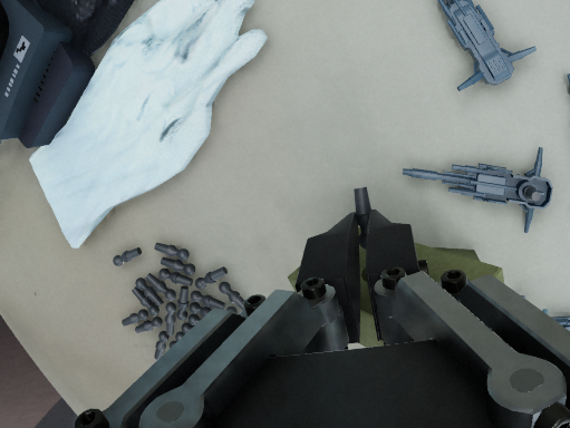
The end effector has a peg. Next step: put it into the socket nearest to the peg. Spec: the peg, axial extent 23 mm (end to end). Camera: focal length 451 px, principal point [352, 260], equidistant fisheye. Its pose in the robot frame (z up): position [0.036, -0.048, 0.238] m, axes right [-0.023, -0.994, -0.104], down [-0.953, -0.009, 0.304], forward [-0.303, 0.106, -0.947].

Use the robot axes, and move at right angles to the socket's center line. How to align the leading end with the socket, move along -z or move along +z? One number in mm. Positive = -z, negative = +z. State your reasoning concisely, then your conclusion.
Move right ≈ 0.4 mm, along [0.33, -0.93, -0.16]
Move farther from the camera ≈ -4.1 mm, along [0.28, 0.26, -0.93]
z: 0.4 × -0.16 + -4.1 × -0.93 = 3.7 mm
Final answer: -3.7
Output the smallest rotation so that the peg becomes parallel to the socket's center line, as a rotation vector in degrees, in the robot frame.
[4, -23, 8]
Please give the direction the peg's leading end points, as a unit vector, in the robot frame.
[-0.99, -0.14, 0.06]
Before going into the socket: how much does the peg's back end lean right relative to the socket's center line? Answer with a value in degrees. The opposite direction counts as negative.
+12
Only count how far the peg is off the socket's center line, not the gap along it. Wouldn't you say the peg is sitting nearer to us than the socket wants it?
No
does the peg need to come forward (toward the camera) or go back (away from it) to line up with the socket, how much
forward, 4.1 mm
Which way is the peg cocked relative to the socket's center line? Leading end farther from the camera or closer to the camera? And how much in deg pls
22° closer
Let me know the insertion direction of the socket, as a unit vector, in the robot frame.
[-0.90, -0.26, -0.34]
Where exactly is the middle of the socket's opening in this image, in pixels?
[378, 270]
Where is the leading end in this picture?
[369, 249]
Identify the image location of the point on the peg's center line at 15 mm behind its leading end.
[363, 209]
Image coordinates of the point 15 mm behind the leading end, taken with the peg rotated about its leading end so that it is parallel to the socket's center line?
[356, 216]
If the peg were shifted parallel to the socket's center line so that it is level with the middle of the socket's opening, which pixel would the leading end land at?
[375, 264]
